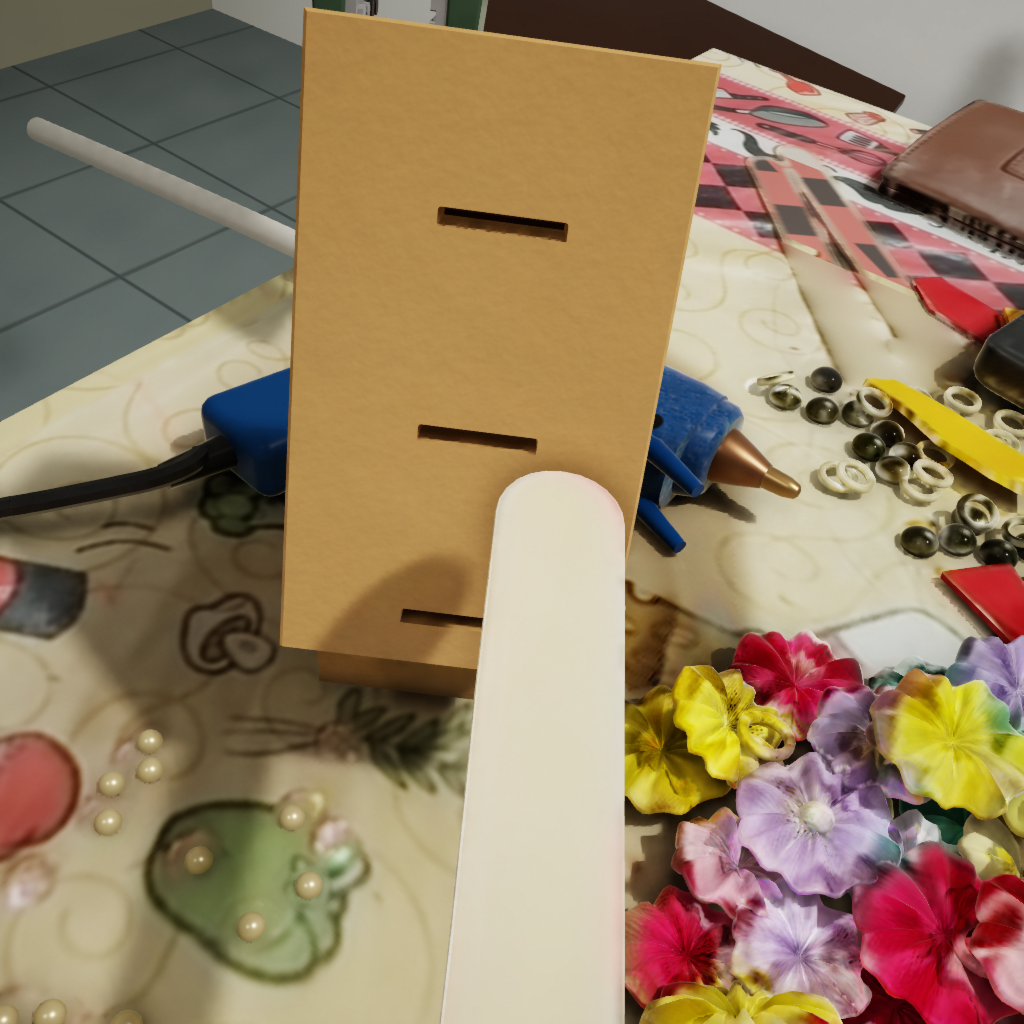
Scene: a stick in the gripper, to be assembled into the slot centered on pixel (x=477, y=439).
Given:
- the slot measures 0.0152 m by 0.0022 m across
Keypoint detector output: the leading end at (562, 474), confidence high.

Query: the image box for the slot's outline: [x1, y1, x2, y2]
[416, 423, 538, 455]
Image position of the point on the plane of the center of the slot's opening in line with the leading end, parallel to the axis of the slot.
(560, 444)
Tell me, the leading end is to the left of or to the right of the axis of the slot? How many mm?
right, 11 mm
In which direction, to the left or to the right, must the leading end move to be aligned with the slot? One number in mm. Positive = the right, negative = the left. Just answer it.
-11
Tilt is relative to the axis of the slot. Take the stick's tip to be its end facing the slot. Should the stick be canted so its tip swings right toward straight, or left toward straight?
Left
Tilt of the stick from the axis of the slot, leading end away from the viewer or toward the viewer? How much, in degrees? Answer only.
toward, 26 degrees
